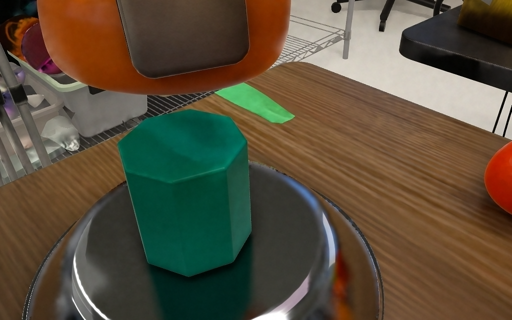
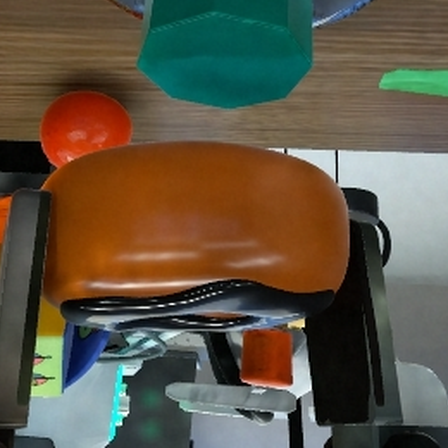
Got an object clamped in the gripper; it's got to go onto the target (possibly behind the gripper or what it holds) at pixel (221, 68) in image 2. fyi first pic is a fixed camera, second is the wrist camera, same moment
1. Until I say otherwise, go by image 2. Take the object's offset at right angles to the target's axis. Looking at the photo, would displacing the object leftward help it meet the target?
No
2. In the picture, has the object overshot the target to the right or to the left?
It has overshot to the left.
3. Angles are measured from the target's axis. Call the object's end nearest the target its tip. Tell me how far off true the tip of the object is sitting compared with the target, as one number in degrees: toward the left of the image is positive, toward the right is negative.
4°
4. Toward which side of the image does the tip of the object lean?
Left
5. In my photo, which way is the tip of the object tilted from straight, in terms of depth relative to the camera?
Toward the camera
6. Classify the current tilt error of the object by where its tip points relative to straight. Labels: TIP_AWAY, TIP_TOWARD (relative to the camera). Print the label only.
TIP_TOWARD
